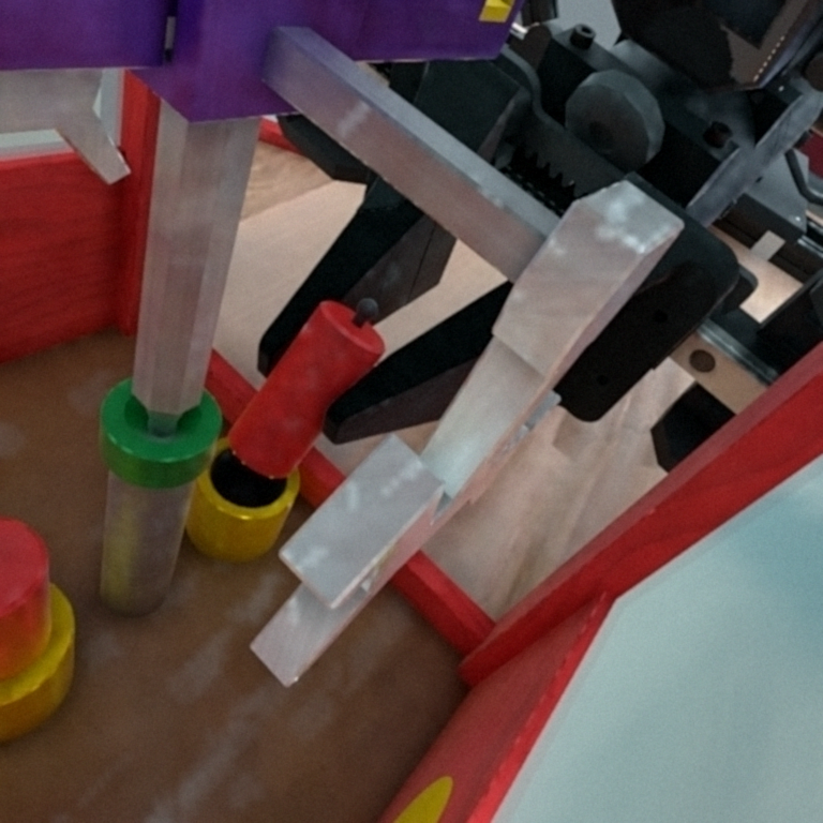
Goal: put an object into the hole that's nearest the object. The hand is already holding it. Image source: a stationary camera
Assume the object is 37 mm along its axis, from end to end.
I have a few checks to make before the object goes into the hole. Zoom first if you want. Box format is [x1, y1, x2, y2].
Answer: [120, 240, 420, 540]
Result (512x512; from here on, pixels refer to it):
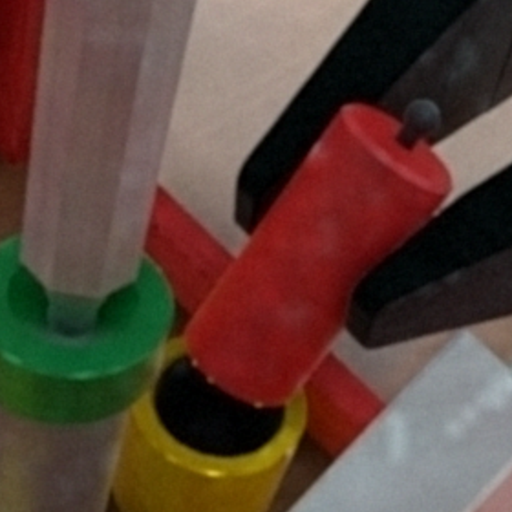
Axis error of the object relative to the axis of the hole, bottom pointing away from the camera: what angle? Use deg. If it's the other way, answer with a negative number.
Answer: -21
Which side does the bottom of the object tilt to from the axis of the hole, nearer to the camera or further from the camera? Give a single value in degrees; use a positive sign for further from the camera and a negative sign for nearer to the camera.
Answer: -21
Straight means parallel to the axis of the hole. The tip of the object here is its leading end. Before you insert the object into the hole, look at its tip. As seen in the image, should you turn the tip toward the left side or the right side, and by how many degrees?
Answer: The right side, 15 degrees
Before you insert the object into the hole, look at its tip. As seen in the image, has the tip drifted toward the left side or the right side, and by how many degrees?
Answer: The left side, 15 degrees
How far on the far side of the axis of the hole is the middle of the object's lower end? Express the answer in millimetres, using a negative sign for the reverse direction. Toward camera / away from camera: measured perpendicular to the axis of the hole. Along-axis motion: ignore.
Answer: 0.5
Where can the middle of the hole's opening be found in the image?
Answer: (222, 399)
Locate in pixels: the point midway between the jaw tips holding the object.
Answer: (295, 274)
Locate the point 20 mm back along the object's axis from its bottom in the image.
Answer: (337, 231)
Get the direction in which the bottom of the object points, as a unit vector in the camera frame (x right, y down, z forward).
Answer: [-0.61, 0.73, 0.32]
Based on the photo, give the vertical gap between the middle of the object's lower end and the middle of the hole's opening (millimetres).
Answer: 6.4
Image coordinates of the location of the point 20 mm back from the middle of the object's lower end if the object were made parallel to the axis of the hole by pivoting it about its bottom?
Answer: (279, 248)
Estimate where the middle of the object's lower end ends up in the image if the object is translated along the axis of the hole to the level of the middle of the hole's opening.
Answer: (226, 397)
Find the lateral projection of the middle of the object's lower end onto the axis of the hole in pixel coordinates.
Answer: (233, 367)
